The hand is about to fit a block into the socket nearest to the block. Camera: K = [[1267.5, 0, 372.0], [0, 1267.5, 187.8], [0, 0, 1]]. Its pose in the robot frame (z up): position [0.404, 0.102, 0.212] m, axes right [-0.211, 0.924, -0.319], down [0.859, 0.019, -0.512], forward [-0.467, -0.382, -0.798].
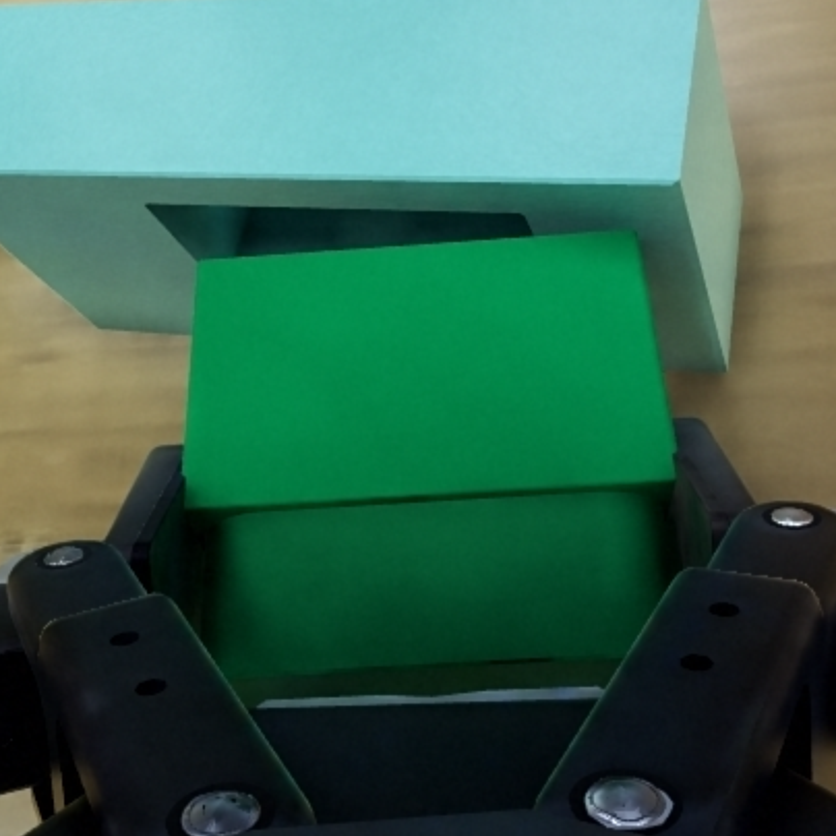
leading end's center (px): [420, 302]
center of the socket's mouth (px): [356, 257]
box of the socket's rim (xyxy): [142, 203, 568, 311]
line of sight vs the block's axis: 58 deg
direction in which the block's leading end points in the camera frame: [-0.02, -0.79, 0.61]
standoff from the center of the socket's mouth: 10.9 mm
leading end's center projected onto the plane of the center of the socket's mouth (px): [434, 239]
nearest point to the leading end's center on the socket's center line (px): [341, 317]
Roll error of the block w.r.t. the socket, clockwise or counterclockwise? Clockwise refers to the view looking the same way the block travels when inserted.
clockwise
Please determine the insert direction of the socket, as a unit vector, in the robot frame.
[-1.00, 0.00, 0.00]
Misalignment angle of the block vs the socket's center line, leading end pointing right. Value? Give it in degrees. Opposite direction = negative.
-13
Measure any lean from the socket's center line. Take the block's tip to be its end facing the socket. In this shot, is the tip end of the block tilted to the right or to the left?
It's tilted to the left.
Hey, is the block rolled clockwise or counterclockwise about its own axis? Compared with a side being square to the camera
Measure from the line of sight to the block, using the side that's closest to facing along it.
counterclockwise
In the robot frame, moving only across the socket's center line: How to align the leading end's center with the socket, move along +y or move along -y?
-y
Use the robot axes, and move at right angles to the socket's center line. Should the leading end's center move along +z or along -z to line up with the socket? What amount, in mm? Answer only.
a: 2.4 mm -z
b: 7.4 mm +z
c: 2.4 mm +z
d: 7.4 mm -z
d
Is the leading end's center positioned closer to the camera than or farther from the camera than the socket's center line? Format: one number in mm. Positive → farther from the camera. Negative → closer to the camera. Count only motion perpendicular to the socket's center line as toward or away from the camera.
-13.2
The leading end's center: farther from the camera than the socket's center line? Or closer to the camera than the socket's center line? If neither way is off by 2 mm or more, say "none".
closer
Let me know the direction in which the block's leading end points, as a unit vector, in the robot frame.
[-0.96, -0.27, -0.07]
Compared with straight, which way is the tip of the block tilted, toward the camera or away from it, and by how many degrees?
Away from the camera, 10°
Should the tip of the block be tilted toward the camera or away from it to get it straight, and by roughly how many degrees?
Toward the camera, 10°
